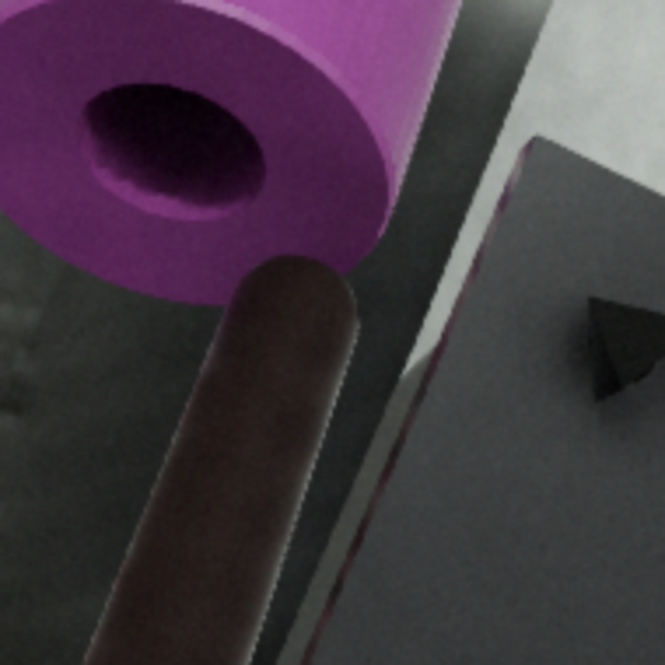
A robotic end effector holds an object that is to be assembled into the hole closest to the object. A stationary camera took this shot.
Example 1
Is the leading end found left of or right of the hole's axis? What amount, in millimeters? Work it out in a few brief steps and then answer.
Leading end at (306, 282), hole at (170, 152)
Gap along the axis ≈ 5.7 mm
Pushed straight in, it lands at (333, 201)
Its miss has a component of 170.6 px right
Scale that way ≈ 19.78 px/mm
Offset = 170.6 / 19.78 = 8.6 mm
Final answer: 8.6 mm right
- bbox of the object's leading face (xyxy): [246, 240, 365, 325]
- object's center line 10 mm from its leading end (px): (252, 429)
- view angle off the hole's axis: 50°
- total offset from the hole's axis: 8.6 mm
